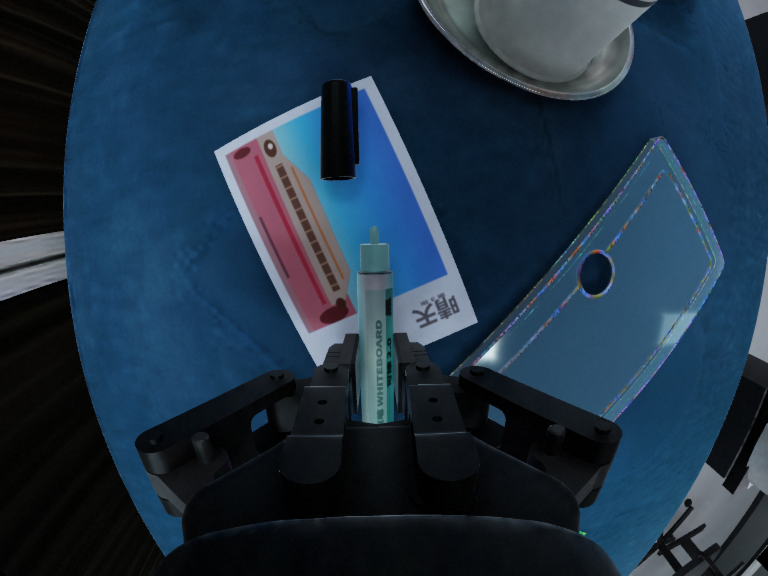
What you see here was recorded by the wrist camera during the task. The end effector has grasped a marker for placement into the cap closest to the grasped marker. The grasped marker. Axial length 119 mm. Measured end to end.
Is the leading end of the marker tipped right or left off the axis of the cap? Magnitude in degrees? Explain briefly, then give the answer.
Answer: Leading end at (374, 226)
50 mm back along its center line: (376, 337)
If it were straight, that would be at (378, 335)
The difference has a component of 2.2 px left
At about 2.17 px/mm, that's 2.2 / 2.17 = 1.0 mm
Its back end leans asin(1.0 / 50) = 1° that way, so its leading end points right
=> right, 1 deg

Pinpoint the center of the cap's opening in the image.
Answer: (338, 178)

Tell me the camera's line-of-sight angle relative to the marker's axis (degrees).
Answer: 90 deg

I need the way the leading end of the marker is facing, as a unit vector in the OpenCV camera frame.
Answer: [-0.01, -0.98, -0.18]

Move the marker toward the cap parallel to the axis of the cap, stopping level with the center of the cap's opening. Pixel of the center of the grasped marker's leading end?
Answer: (372, 175)
